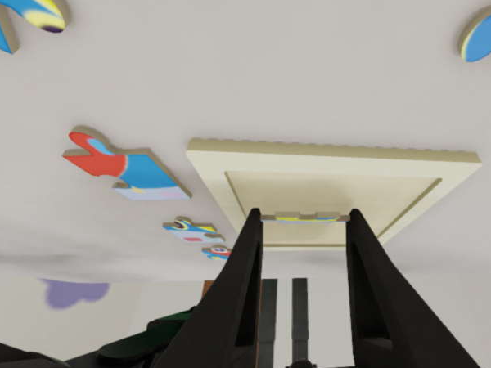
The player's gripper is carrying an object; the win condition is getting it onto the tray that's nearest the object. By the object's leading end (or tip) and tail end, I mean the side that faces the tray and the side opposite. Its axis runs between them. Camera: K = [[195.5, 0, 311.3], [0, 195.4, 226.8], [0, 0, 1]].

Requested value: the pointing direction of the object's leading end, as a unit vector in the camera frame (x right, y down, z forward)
[-0.01, -1.00, 0.08]
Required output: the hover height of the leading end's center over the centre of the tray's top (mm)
5.4
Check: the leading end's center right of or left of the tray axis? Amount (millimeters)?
9.5 mm left
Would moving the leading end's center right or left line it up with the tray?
right
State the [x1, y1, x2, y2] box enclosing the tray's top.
[222, 164, 443, 244]
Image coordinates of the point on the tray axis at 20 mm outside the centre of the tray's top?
(325, 251)
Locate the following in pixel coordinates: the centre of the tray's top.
(323, 219)
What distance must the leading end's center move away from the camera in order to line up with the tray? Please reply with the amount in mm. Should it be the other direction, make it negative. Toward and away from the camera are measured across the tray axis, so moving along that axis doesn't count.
15.3
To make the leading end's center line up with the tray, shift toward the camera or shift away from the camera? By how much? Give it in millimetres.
15.3 mm away
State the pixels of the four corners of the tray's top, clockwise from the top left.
(222, 164), (443, 172), (368, 244), (259, 244)
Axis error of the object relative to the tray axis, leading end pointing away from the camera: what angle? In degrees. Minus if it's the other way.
-20
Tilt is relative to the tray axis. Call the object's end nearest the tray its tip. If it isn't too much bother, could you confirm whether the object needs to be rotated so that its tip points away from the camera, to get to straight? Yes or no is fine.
Yes
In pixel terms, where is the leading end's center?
(305, 216)
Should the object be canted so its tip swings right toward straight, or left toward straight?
Left
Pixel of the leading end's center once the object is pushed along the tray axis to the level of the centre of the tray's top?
(305, 207)
